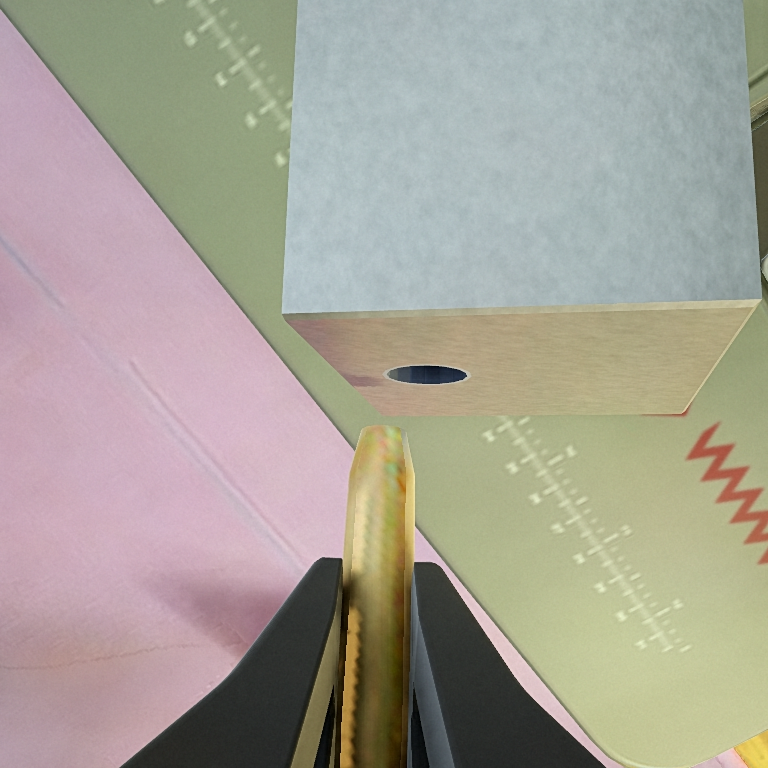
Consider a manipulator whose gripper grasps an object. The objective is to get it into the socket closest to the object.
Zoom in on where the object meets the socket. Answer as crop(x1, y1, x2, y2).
crop(160, 200, 620, 660)
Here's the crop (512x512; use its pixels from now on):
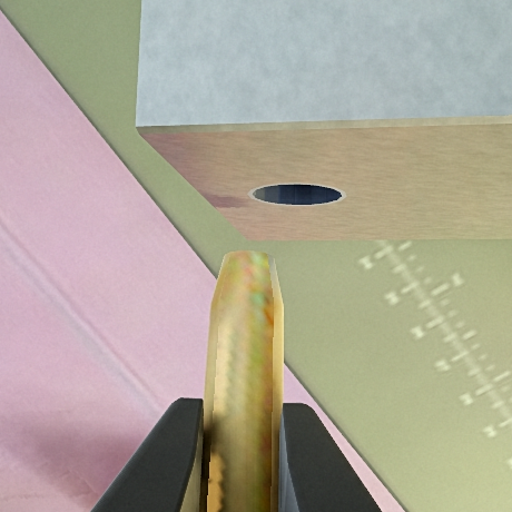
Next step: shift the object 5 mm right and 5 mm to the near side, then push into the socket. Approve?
No. Tilt the object's back end 6° to the far side, pivoting on its leading end. Then make that move, and guide it straight in.
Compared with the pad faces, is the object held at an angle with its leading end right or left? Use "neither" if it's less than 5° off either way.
neither
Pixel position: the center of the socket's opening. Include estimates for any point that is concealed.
[297, 194]
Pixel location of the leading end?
[249, 251]
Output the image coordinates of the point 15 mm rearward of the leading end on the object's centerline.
[244, 377]
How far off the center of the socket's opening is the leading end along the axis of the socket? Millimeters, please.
6 mm
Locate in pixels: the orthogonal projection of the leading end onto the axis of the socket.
[296, 245]
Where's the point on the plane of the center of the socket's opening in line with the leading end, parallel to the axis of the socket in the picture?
[250, 202]
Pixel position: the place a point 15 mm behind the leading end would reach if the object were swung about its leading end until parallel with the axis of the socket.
[245, 378]
